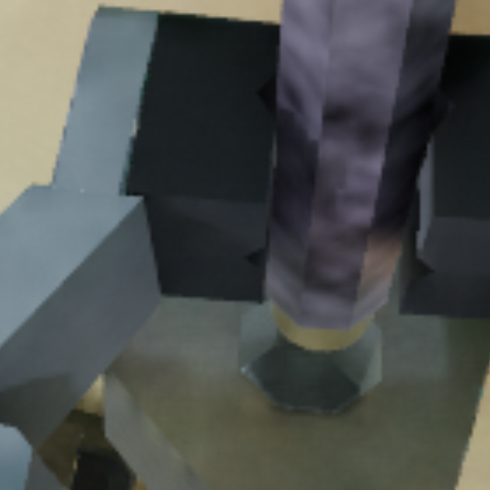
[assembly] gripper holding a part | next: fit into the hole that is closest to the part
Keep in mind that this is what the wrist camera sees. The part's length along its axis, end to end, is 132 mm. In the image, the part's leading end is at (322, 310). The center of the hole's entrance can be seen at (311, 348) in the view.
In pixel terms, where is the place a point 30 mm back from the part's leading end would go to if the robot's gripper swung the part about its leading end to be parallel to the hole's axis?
(379, 99)
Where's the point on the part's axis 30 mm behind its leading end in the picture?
(351, 117)
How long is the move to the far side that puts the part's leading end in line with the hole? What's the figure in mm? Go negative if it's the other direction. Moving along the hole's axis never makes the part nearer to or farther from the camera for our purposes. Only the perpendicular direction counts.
0.7
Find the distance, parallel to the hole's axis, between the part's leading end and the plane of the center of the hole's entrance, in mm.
8.7 mm
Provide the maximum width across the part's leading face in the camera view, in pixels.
102 px
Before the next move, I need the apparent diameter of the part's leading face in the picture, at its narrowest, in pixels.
87 px
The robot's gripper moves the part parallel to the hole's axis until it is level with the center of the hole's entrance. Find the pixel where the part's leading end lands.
(309, 353)
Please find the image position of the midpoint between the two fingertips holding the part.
(351, 57)
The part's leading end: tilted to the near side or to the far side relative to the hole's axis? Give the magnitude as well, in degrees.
Far side, 4.7°
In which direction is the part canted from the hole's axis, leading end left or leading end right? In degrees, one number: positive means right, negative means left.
3.2
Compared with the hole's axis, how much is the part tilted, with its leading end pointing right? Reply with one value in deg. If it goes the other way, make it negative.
3.2
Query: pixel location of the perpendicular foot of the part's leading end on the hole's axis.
(323, 304)
